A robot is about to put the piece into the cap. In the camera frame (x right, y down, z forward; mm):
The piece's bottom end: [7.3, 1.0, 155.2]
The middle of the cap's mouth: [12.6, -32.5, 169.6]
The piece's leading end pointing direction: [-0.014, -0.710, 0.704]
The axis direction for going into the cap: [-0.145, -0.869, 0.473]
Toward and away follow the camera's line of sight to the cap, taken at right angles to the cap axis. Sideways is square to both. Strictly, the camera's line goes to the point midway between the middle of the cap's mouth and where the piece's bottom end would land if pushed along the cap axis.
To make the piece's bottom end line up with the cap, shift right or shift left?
Right

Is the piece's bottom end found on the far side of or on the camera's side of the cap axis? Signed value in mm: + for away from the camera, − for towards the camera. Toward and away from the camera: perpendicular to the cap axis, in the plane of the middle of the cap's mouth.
1.5

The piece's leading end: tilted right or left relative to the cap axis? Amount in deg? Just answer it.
4.4° right

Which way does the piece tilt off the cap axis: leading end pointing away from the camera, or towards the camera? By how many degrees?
17.3° away
